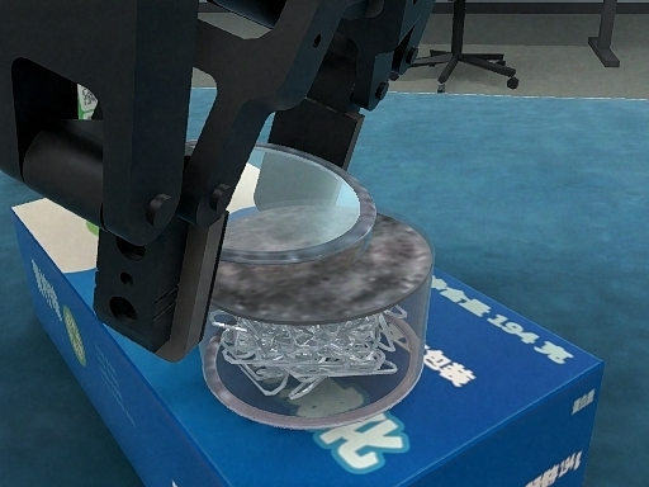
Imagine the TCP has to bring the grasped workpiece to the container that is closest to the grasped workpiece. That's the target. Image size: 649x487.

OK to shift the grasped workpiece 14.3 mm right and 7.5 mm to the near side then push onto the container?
Not yet. Tilt the grasped workpiece's upper end 10 deg left and 4 deg to the far side, pivoting on its bottom. Then make that move, and guide it straight on.
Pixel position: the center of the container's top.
x=309, y=254
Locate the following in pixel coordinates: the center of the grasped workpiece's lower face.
x=245, y=213
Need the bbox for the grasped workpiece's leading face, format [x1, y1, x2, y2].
[113, 159, 370, 285]
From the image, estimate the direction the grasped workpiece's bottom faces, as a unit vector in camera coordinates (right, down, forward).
[-0.15, 0.85, 0.50]
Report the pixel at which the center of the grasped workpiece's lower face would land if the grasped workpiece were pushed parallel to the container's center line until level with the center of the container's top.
x=248, y=243
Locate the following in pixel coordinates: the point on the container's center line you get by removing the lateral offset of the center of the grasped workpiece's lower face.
x=308, y=223
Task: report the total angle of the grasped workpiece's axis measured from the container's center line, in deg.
11 deg
